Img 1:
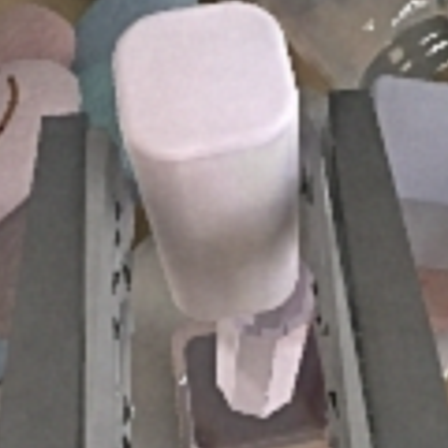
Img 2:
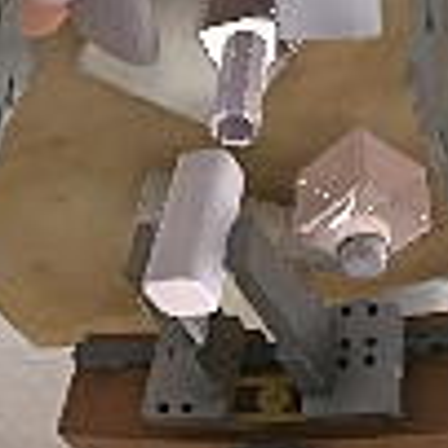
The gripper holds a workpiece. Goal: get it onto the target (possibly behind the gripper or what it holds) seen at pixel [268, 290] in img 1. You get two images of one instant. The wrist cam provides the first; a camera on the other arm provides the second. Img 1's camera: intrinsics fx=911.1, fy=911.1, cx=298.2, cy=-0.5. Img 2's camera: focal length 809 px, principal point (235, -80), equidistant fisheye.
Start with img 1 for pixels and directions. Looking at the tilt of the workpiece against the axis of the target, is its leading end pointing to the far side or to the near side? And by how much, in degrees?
1° to the far side

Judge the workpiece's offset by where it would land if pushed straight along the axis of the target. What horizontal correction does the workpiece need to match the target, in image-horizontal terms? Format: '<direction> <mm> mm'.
right 5.4 mm

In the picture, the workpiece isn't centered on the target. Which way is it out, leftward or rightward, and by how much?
Leftward, 5.4 mm

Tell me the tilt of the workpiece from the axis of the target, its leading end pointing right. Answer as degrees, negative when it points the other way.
4

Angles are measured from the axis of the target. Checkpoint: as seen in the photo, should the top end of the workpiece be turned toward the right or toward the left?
right

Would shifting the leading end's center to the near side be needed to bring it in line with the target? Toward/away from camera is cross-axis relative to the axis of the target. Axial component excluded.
No

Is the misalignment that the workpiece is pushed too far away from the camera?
No
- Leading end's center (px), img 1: (230, 255)
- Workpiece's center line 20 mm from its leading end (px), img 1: (220, 186)
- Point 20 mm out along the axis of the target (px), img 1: (275, 231)
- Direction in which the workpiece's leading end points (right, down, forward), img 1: [0.00, 0.61, 0.79]
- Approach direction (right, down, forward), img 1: [-0.07, 0.62, 0.78]
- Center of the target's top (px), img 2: (234, 128)
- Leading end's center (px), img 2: (211, 169)
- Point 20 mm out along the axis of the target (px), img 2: (227, 178)
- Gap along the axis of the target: 14.8 mm
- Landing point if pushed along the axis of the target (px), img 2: (217, 133)
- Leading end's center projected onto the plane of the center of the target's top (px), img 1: (229, 297)

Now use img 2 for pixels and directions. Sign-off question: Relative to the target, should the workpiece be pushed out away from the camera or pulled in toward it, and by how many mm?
In toward the camera, 2.9 mm

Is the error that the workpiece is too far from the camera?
Yes
